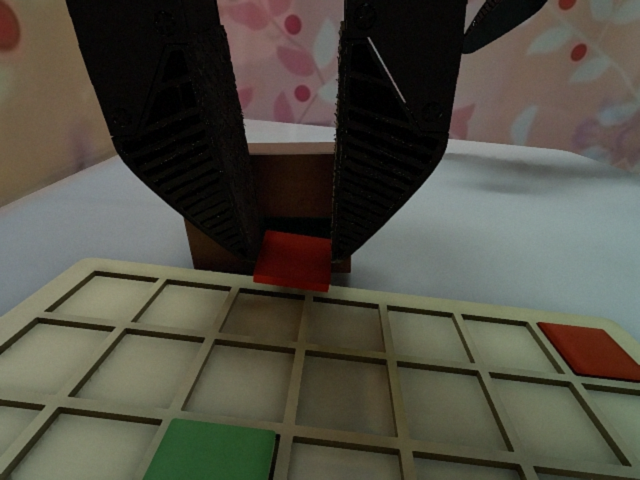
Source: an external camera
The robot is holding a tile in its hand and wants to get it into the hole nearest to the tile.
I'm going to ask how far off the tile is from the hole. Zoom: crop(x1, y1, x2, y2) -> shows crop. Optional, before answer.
crop(210, 180, 380, 350)
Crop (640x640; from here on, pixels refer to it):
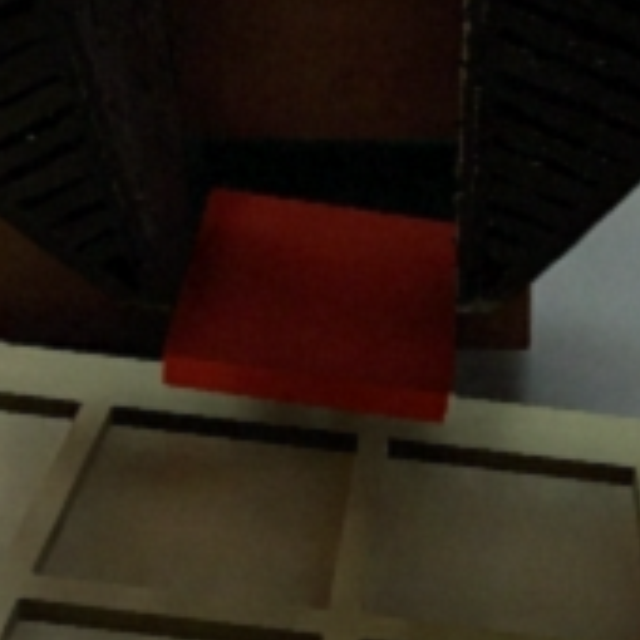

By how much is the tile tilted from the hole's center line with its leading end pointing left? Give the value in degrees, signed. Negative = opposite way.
4

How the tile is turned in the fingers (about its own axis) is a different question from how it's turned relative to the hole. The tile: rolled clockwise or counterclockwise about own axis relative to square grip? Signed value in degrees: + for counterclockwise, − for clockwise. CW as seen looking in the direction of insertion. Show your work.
Across its leading end, its midline runs from (210, 202) to (455, 238)
Square in the fingers, that would run from (211, 219) to (457, 220)
So it's rolled about 10° clockwise
=> -10

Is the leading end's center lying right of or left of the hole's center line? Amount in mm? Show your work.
Leading end at (333, 220), hole at (318, 183)
Gap along the axis ≈ 7.8 mm
Pushed straight in, it lands at (343, 188)
Its miss has a component of 24.5 px right
Scale that way ≈ 9.31 px/mm
Offset = 24.5 / 9.31 = 2.6 mm
=> right, 2.6 mm

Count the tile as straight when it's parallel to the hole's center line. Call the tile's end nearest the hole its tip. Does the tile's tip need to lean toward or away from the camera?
It needs to lean away from the camera.

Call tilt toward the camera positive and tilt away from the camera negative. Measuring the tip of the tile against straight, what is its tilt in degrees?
+9°

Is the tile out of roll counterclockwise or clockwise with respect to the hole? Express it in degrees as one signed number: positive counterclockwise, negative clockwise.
-10

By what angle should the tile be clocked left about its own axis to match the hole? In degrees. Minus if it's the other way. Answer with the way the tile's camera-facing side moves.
10

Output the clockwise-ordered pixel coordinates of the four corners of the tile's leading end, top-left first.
(211, 188), (458, 224), (452, 251), (209, 216)

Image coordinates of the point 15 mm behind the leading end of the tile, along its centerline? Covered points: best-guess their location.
(318, 314)

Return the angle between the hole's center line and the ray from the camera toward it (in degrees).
26°

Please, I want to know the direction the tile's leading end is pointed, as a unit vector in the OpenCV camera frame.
[0.05, -0.59, 0.81]

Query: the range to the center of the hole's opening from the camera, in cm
14.2 cm

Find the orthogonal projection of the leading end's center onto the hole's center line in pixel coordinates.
(308, 215)

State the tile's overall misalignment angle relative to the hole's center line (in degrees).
10°
